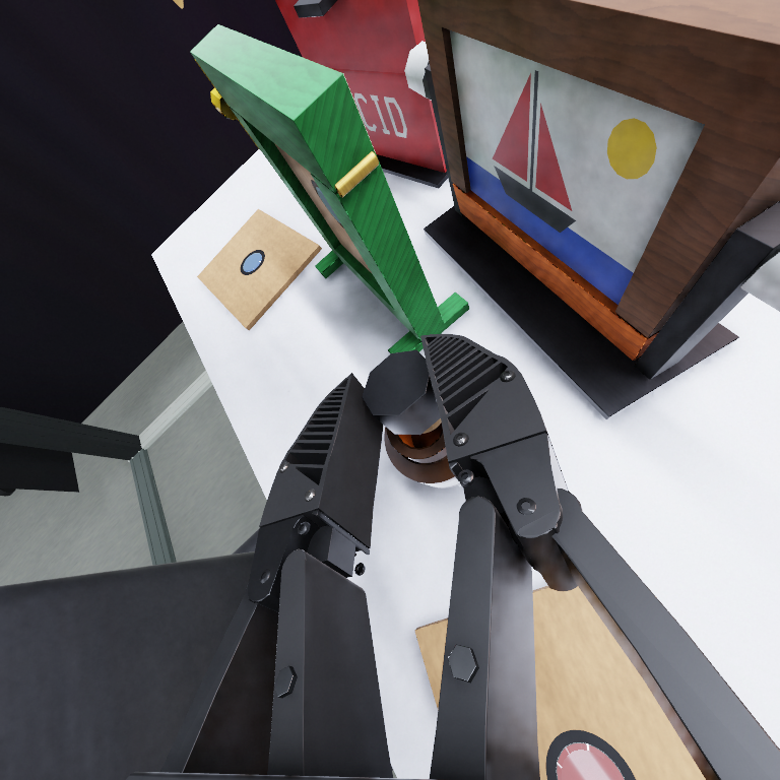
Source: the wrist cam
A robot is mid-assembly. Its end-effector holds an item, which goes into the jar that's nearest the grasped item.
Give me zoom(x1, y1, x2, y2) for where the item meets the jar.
zoom(370, 360, 480, 470)
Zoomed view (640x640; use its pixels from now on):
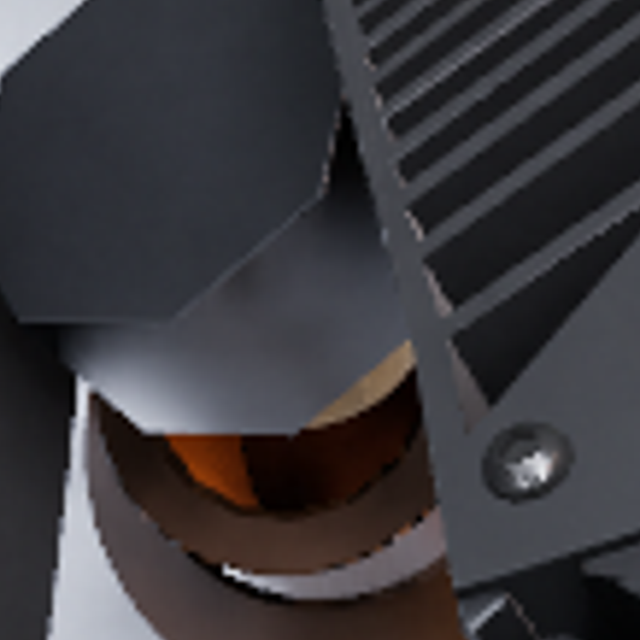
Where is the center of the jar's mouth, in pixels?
(284, 367)
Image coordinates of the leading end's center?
(324, 317)
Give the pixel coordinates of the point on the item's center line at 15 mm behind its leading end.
(239, 226)
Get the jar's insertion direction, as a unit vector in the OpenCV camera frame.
[0.36, 0.34, 0.87]
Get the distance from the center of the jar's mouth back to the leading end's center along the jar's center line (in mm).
4
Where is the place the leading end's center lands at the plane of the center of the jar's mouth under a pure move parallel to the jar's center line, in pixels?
(338, 330)
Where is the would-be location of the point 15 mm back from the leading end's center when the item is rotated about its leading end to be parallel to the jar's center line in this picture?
(270, 260)
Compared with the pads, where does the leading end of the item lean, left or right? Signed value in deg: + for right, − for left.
0
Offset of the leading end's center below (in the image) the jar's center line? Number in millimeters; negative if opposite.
-3
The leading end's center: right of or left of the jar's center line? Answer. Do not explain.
Right
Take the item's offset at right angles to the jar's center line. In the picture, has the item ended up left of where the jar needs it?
No
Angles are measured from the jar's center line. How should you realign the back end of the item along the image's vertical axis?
Tilt it down
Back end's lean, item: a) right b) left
b
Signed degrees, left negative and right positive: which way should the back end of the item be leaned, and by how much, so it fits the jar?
+10°
